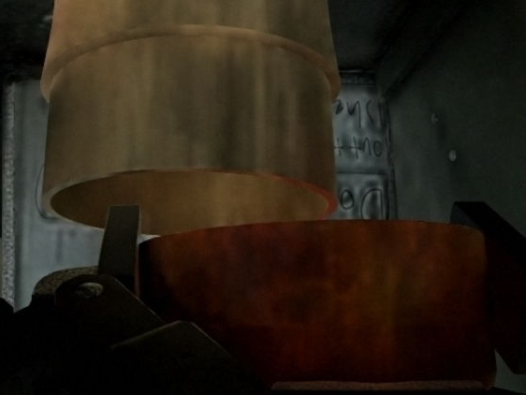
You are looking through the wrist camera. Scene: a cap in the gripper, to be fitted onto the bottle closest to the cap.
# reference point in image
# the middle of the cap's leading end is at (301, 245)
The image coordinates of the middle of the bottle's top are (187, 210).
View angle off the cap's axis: 83°
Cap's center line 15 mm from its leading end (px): (305, 313)
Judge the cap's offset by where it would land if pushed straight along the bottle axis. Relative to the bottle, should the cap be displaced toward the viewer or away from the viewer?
Away from the viewer
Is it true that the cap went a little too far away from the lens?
No
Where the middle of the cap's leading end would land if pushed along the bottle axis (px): (299, 207)
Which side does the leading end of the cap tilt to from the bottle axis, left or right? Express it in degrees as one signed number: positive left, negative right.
1
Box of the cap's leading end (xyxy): [135, 218, 483, 262]
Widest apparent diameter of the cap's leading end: 348 px
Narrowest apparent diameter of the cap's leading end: 42 px
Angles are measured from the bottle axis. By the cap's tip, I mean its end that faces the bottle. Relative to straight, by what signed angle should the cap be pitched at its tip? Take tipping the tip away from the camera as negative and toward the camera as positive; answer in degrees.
-4°
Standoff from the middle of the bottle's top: 8.9 mm
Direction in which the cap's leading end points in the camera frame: [-0.01, -0.97, 0.26]
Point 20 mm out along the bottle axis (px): (187, 295)
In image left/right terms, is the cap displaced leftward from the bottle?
No
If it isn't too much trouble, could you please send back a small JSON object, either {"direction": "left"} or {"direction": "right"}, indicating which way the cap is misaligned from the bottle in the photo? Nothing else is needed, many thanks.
{"direction": "right"}
